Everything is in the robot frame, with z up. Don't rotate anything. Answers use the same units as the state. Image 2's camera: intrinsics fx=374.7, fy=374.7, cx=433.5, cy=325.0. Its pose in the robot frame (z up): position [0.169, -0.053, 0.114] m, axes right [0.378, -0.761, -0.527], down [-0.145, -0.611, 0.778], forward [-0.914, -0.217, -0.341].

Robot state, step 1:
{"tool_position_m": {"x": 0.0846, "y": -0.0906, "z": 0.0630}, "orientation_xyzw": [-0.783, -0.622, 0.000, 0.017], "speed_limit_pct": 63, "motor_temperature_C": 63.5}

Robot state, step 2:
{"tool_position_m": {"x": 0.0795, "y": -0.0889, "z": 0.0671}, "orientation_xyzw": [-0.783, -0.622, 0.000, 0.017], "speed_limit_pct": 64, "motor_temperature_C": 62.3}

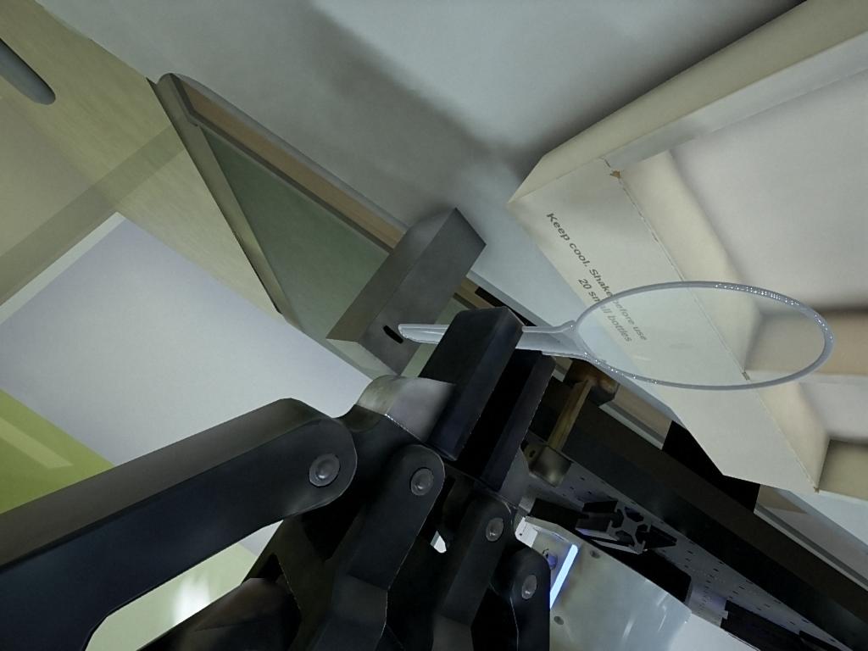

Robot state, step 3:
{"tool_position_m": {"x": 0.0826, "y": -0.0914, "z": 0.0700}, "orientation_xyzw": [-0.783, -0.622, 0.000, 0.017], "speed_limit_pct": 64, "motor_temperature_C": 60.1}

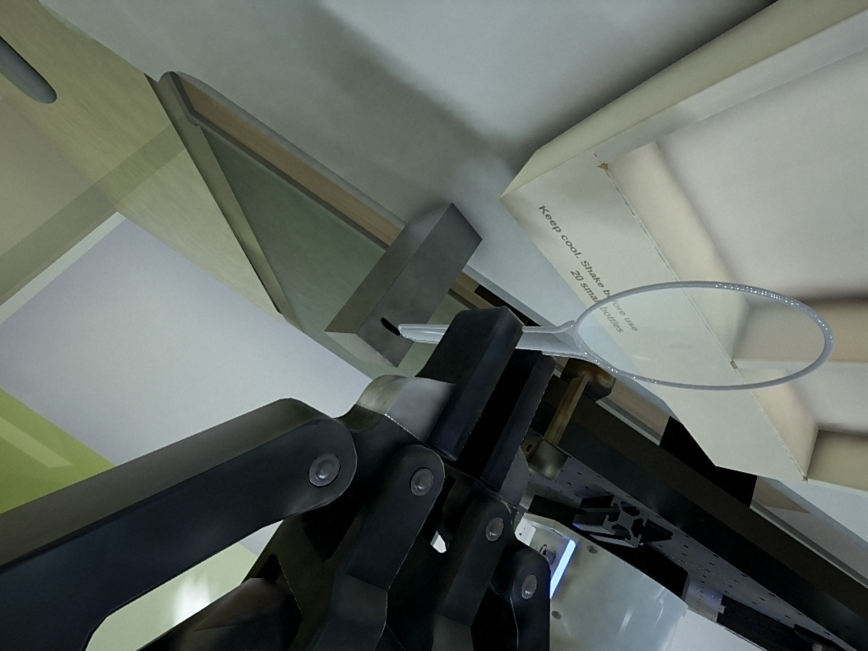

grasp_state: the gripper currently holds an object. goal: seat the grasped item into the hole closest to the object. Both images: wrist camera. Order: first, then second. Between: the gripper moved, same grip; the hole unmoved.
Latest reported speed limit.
64%
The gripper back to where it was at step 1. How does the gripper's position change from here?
{"x": 0.0020, "y": 0.0008, "z": -0.0070}
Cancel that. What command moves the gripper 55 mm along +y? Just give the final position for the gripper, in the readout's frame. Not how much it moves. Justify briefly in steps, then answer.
Now at {"x": 0.0826, "y": -0.0914, "z": 0.0700}
Move by {"x": 0.0000, "y": 0.0550, "z": 0.0000}
x: 0.0826 + 0.0000 = 0.0826
y: -0.0914 + 0.0550 = -0.0364
z: 0.0700 + 0.0000 = 0.0700
Answer: {"x": 0.0826, "y": -0.0364, "z": 0.0700}
